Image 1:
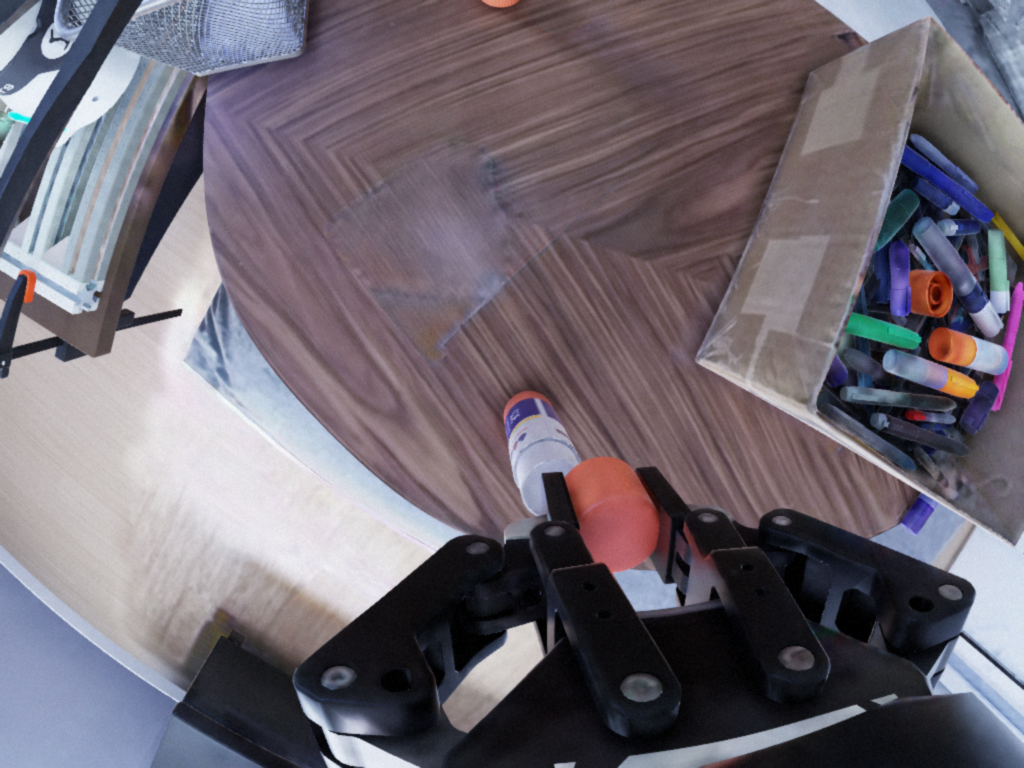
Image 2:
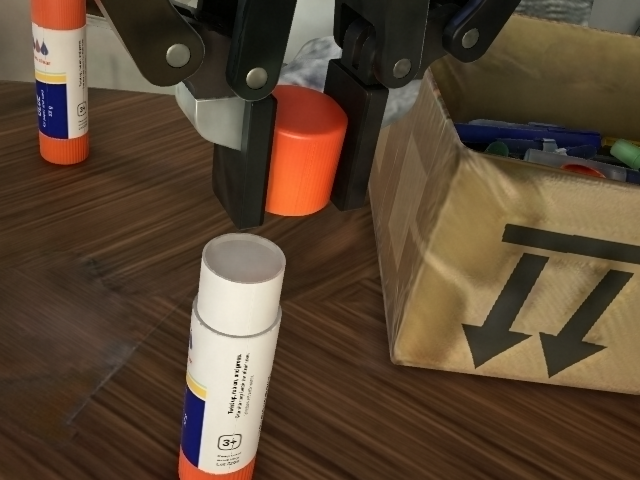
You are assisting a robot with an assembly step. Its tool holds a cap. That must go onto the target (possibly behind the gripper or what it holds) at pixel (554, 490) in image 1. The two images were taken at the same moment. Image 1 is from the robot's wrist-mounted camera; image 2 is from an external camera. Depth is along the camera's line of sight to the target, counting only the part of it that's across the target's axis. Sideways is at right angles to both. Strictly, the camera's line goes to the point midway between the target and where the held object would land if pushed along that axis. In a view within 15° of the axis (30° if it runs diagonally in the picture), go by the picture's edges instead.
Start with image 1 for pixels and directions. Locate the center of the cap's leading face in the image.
[599, 494]
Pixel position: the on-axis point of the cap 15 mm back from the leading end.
[609, 518]
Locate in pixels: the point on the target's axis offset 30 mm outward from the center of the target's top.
[567, 529]
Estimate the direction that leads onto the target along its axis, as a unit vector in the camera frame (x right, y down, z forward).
[-0.06, -0.21, 0.97]
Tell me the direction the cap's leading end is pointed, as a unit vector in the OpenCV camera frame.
[-0.06, -0.29, 0.95]
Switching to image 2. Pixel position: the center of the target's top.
[244, 257]
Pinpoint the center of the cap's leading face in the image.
[283, 186]
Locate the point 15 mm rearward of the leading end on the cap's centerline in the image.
[292, 142]
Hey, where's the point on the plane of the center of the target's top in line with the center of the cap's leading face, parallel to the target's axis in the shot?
[274, 239]
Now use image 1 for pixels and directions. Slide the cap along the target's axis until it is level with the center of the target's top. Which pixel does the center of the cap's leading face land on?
[588, 472]
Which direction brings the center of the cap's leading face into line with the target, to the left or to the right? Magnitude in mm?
13.4 mm left
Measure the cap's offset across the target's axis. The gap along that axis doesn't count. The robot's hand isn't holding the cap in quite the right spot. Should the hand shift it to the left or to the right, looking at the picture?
It should shift it to the left.
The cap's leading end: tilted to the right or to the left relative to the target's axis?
right
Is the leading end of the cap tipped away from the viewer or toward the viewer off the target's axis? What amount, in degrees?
4° toward
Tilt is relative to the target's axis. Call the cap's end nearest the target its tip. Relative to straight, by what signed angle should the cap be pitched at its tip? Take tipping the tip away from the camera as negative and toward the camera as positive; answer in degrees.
-4°
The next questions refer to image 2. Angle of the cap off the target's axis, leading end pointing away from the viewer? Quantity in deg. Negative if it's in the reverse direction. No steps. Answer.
+4
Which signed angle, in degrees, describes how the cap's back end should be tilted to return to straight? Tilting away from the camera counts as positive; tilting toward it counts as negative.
+4°
